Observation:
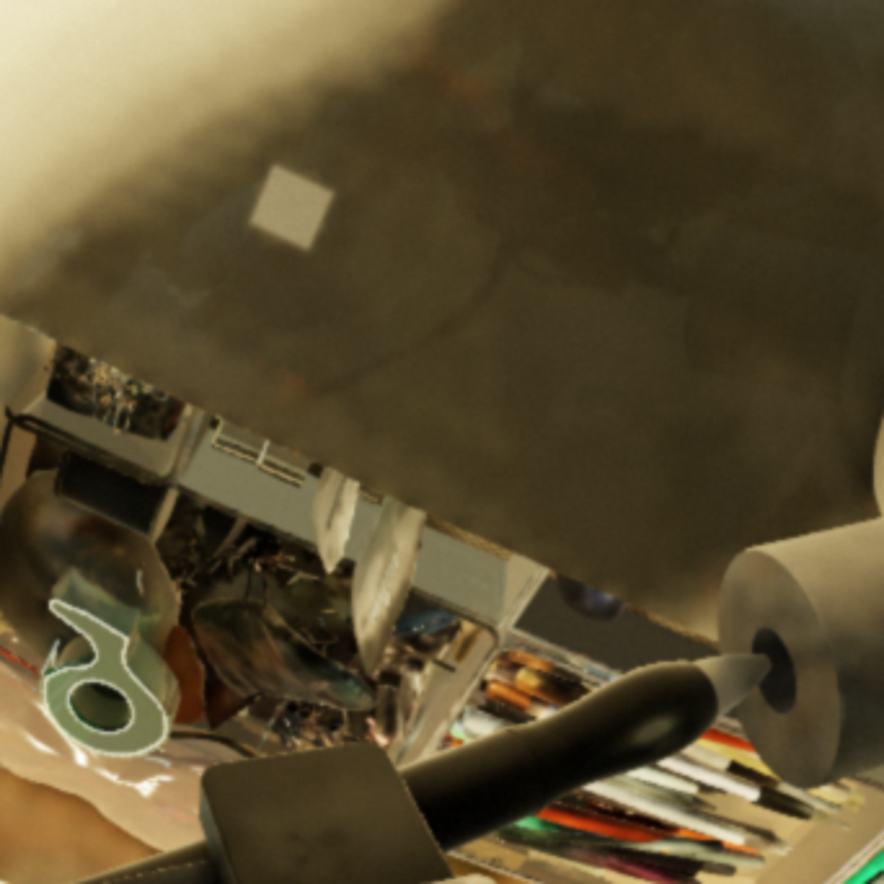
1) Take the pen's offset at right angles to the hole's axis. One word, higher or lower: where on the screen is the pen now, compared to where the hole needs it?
higher

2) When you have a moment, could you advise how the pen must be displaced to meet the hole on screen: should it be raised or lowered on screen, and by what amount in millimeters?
Lowered, 1.6 mm

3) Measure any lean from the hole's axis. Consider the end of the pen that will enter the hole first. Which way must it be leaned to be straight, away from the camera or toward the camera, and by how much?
Toward the camera, 19.4°

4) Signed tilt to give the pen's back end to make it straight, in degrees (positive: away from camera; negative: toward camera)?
+19.4°

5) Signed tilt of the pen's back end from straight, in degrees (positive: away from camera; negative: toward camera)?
-19.4°

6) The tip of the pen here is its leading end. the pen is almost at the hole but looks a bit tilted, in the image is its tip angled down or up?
its tip is angled up.

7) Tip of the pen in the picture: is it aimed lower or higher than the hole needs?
higher
